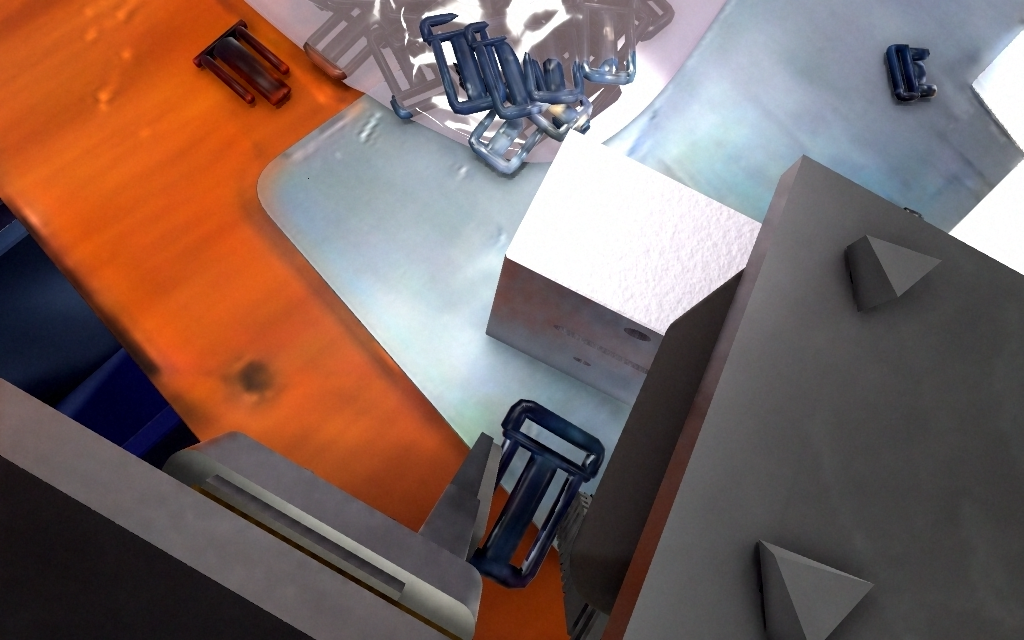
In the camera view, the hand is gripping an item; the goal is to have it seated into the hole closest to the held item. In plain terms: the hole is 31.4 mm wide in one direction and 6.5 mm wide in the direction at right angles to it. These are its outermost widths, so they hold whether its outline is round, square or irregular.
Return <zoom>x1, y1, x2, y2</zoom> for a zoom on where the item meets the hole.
<zoom>420, 260, 800, 640</zoom>
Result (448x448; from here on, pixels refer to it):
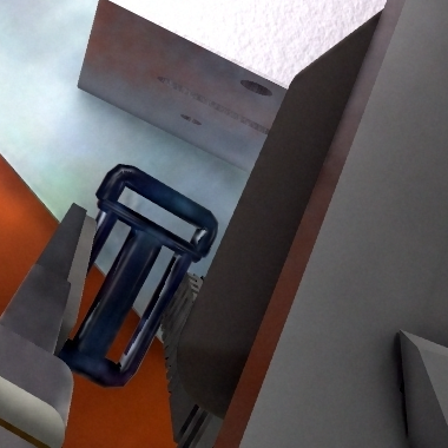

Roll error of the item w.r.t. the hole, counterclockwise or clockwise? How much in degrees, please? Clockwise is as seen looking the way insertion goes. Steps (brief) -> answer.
Across its leading end, its midline runs from (121, 158) to (220, 217)
Matched to the hole, that would run from (118, 158) to (224, 218)
So it's rolled about 11° clockwise
=> clockwise, 11°

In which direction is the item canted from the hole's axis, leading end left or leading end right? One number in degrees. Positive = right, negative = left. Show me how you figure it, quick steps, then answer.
Leading end at (171, 188)
30 mm back along its center line: (106, 312)
If it were straight, that would be at (113, 315)
The difference has a component of 7.6 px left
At about 4.71 px/mm, that's 7.6 / 4.71 = 1.6 mm
Its back end leans asin(1.6 / 30) = 3° that way, so its leading end points right
=> 3

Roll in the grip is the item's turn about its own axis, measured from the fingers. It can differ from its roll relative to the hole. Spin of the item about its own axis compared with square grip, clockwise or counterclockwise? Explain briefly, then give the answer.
Across its leading end, its midline runs from (121, 158) to (220, 217)
Square in the fingers, that would run from (118, 158) to (224, 218)
So it's rolled about 12° clockwise
=> clockwise

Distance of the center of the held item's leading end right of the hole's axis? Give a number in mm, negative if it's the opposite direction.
-1.8

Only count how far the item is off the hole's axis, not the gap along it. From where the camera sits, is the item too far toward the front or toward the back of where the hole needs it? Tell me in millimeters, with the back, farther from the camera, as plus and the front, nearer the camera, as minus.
-2.3 mm

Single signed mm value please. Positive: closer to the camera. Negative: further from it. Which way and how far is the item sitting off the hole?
2.3
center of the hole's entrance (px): (217, 106)
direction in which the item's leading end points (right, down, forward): [0.49, -0.85, 0.19]
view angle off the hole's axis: 77°
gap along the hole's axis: 22.0 mm
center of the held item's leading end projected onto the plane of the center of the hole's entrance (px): (211, 101)
